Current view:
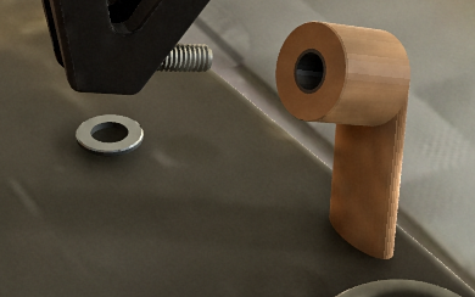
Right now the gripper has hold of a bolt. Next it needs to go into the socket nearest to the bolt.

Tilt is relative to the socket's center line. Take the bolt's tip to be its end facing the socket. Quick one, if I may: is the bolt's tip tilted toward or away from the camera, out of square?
Toward
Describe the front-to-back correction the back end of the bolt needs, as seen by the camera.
Leaning toward the camera
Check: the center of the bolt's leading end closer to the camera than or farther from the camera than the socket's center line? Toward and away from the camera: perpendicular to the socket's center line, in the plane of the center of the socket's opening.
closer
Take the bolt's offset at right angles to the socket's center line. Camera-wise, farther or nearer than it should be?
Nearer
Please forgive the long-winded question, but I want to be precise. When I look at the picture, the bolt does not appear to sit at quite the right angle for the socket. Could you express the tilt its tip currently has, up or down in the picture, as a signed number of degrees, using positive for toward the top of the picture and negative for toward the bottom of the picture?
+4°
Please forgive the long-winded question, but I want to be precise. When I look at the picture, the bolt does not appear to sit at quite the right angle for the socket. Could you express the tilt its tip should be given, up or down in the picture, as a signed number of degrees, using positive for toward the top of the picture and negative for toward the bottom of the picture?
-4°
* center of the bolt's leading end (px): (208, 58)
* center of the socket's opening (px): (309, 71)
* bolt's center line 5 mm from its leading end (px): (185, 57)
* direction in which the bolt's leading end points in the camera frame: [0.91, 0.01, 0.42]
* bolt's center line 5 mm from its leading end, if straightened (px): (190, 56)
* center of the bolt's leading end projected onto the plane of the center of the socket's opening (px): (320, 69)
